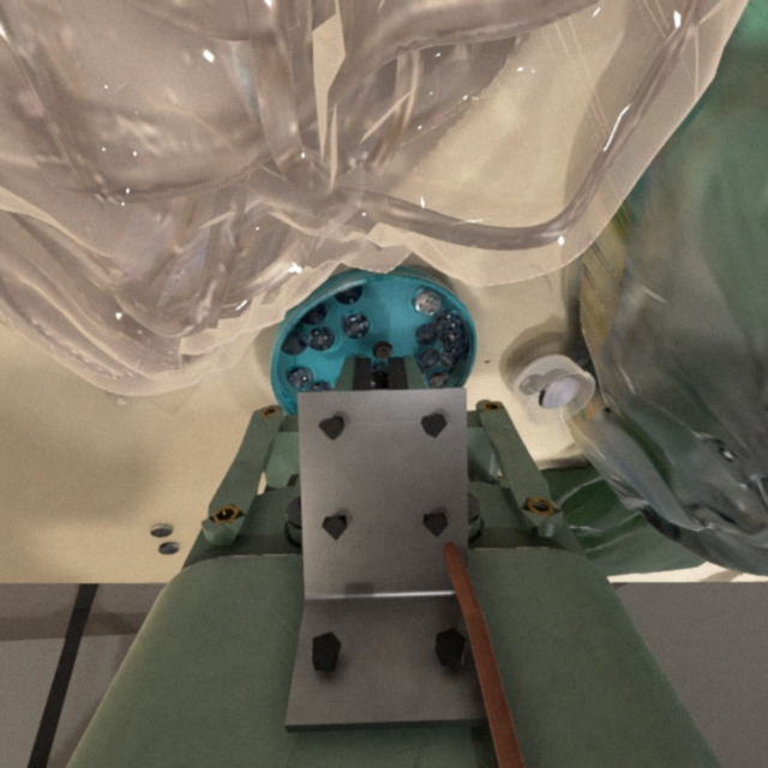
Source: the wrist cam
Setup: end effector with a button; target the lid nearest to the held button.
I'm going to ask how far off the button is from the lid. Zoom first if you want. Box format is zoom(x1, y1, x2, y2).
zoom(170, 200, 500, 530)
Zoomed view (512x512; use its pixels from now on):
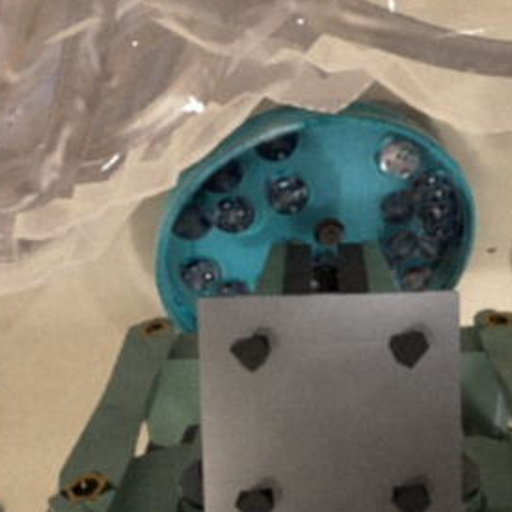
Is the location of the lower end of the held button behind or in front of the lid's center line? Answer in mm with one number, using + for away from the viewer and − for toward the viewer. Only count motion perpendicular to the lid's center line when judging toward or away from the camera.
0
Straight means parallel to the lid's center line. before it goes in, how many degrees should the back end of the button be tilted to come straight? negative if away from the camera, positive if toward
-13°
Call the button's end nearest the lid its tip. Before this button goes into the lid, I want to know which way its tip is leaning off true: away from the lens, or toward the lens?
Away from the lens
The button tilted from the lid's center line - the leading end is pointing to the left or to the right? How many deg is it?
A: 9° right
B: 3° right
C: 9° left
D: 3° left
A
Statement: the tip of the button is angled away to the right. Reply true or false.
true
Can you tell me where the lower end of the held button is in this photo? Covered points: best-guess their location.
(324, 280)
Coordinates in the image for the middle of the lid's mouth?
(323, 268)
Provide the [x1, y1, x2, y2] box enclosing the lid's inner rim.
[162, 125, 471, 370]
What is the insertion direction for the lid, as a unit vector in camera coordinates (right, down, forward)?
[-0.23, -0.66, 0.71]
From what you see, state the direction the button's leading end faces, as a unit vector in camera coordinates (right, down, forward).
[-0.03, -0.54, 0.84]
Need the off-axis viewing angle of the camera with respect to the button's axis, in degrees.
32°
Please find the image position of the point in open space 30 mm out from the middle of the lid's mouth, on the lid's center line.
(347, 336)
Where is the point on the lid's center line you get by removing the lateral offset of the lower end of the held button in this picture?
(327, 279)
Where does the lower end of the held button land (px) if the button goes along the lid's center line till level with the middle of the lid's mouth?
(321, 269)
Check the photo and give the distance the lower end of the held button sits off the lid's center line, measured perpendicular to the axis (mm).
1 mm
